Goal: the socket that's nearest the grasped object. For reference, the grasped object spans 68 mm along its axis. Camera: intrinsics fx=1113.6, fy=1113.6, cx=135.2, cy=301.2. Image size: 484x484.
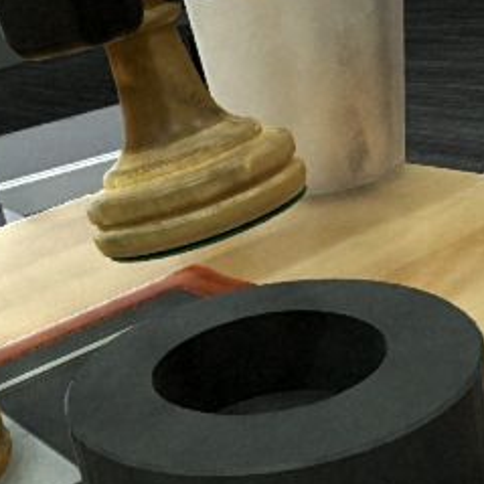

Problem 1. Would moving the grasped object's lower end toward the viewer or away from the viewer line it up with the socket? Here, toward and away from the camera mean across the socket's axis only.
Away
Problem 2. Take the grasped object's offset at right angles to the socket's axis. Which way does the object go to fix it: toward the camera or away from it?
Away from the camera, 2 mm.
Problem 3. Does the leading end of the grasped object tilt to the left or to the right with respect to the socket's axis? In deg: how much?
Right, 8.4°
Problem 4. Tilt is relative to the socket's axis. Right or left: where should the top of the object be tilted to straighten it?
right
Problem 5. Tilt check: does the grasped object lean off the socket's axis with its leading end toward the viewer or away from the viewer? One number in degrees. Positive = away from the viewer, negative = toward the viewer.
-4.9
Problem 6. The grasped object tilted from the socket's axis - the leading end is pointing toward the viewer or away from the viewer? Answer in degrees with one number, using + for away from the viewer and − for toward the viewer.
-4.9
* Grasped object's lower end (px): (203, 221)
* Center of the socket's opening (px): (267, 359)
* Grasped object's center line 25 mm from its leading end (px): (139, 37)
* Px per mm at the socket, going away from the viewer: 3.1
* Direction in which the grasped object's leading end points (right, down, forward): [0.34, 0.90, 0.26]
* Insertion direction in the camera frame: [0.20, 0.91, 0.36]
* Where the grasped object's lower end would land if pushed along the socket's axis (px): (232, 371)
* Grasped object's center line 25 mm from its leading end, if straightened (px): (167, 31)
